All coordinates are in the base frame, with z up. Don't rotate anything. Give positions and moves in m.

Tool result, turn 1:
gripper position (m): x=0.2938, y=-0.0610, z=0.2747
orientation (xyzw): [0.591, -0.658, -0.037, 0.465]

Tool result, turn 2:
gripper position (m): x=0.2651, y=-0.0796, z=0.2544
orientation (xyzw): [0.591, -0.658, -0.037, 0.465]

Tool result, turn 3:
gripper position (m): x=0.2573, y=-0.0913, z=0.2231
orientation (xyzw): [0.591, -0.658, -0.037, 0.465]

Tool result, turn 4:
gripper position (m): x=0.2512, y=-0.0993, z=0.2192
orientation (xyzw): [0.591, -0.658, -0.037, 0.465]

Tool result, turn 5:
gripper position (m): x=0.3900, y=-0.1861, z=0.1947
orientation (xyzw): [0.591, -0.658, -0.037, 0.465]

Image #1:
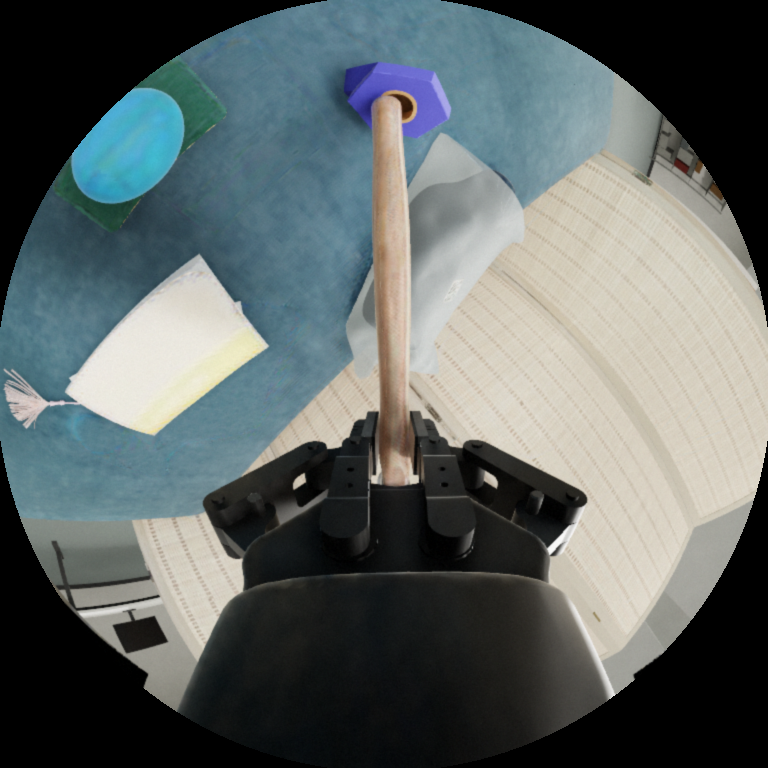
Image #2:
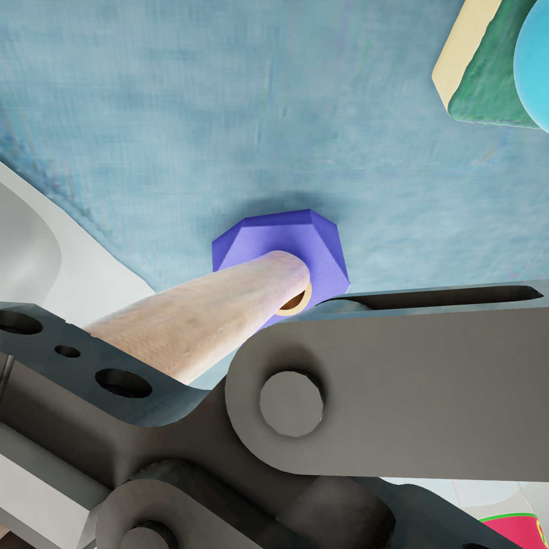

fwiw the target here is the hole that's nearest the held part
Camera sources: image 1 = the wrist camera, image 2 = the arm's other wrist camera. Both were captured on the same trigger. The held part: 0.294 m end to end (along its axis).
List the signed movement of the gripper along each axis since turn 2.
x=0.1249, y=-0.1065, z=-0.0597
